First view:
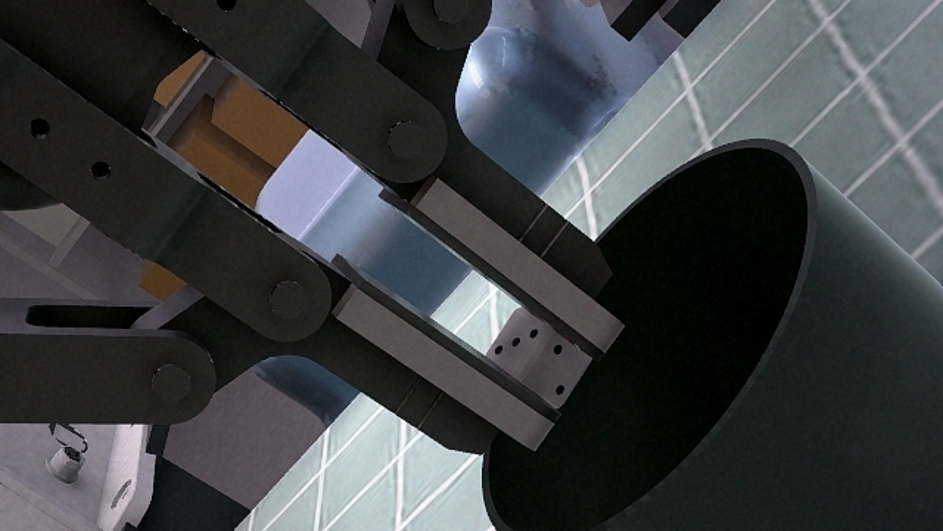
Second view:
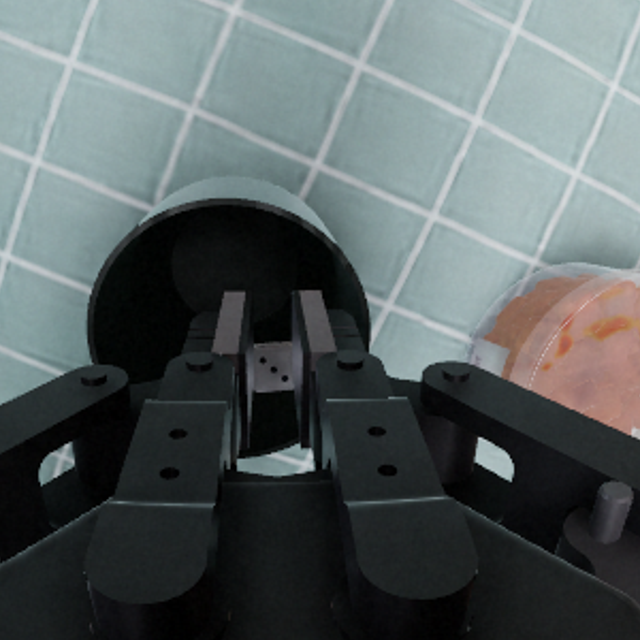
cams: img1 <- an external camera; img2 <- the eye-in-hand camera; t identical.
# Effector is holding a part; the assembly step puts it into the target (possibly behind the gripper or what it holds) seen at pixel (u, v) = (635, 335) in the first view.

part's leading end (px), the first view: (560, 373)
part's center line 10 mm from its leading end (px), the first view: (521, 345)
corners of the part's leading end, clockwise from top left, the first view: (558, 332), (600, 355), (561, 415), (521, 390)
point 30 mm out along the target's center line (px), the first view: (491, 230)
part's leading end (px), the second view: (273, 363)
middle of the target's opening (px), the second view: (227, 339)
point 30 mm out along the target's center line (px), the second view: (222, 393)
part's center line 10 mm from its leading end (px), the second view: (273, 368)
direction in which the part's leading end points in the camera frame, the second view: [0.00, 0.08, 1.00]
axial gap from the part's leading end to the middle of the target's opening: 5 mm
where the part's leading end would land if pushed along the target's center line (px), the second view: (272, 355)
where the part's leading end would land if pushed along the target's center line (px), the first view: (581, 388)
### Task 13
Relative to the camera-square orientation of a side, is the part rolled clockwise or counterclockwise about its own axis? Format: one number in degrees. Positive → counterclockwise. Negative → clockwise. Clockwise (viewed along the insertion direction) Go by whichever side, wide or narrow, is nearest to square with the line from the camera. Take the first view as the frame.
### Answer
+3
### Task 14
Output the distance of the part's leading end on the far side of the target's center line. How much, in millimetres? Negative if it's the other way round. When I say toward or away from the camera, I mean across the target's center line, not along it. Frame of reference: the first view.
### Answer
+5
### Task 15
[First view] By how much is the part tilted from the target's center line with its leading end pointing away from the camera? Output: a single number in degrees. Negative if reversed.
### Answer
+18
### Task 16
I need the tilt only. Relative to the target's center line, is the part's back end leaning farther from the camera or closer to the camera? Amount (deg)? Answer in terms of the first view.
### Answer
18 deg closer
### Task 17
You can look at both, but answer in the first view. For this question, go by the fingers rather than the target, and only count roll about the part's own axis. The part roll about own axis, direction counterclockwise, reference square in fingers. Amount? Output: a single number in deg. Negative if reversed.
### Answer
+4
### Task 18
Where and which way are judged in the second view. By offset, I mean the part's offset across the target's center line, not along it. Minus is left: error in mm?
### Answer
12 mm
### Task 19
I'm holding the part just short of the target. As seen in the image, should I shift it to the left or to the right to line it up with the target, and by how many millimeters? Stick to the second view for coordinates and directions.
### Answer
To the left, 12 mm
